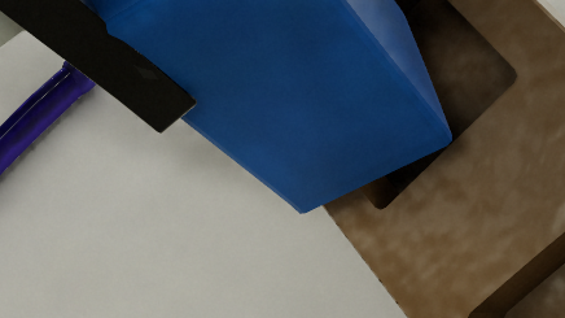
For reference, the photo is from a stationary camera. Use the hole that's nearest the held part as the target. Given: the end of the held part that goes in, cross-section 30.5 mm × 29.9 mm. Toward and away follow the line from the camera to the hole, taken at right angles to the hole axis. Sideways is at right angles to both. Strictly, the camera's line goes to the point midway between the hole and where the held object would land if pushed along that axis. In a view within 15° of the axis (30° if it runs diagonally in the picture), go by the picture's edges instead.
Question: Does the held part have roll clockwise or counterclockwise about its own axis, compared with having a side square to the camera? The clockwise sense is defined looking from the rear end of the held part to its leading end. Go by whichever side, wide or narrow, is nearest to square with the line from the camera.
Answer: clockwise
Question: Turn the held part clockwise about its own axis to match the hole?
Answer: no
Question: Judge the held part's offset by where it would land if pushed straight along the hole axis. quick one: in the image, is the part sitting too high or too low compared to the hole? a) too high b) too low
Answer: b
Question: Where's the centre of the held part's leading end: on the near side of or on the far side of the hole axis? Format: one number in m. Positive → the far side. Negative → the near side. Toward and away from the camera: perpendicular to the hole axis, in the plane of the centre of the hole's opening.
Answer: 0.0009
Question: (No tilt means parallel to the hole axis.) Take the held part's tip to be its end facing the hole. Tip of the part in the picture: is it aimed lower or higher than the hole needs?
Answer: lower
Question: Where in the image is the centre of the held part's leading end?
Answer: (352, 111)
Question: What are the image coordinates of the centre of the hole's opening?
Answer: (389, 81)
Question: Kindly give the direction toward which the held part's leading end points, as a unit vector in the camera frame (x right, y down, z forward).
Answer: [0.50, 0.34, 0.79]
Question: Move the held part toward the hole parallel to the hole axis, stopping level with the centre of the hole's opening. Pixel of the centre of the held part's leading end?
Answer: (370, 118)
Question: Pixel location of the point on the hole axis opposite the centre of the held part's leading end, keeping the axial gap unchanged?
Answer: (372, 73)
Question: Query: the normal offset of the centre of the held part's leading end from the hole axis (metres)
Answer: 0.0075
